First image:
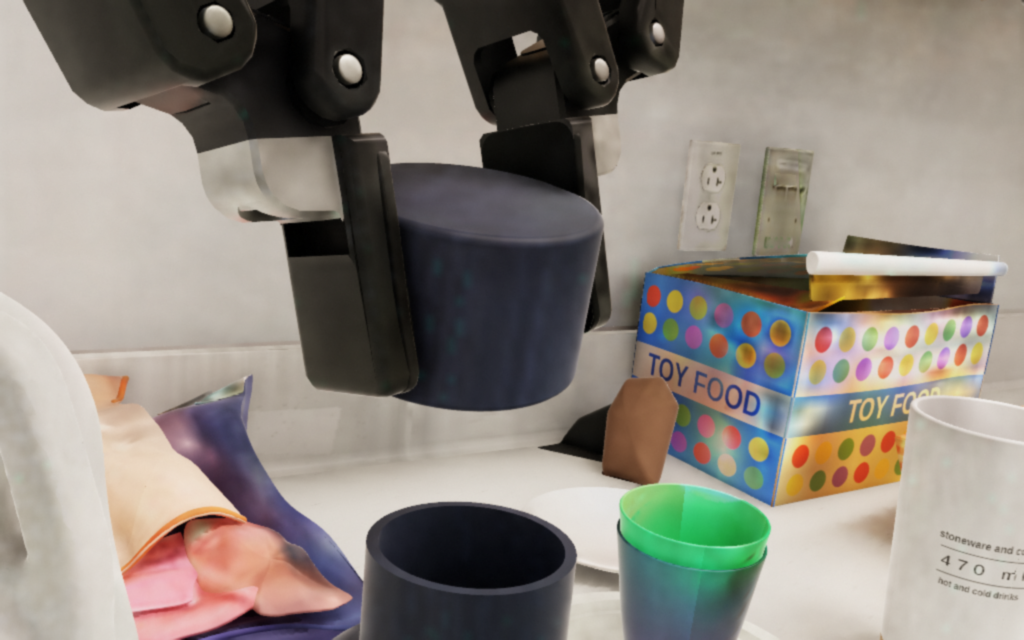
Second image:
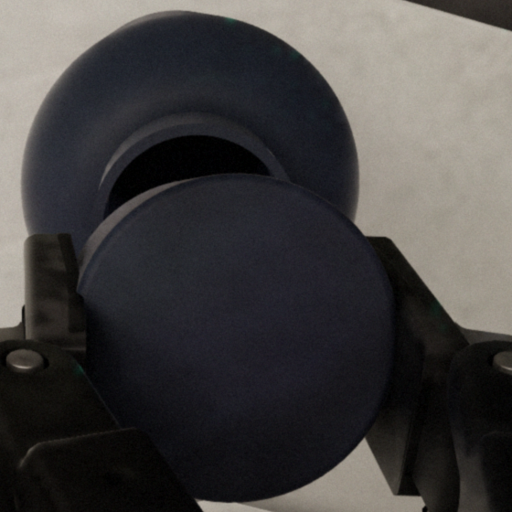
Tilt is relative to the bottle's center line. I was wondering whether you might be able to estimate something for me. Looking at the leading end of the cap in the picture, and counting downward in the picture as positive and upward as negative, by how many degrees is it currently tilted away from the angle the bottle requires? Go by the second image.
+10°

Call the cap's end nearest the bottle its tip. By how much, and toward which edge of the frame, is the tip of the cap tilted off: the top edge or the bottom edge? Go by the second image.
10° toward the bottom edge

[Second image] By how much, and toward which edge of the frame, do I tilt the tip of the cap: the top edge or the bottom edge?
10° toward the top edge

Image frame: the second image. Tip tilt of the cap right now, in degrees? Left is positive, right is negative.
+6°

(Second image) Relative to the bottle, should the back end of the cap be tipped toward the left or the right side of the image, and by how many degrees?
Toward the left side, 6 degrees

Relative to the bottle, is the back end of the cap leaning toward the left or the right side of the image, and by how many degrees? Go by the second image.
Toward the right side, 6 degrees

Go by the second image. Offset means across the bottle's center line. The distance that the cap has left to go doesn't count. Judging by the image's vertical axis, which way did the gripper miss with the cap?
Down

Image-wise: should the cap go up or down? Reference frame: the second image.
Up

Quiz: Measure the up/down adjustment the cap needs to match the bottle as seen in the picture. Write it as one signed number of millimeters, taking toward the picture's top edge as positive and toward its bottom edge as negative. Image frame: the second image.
+8 mm
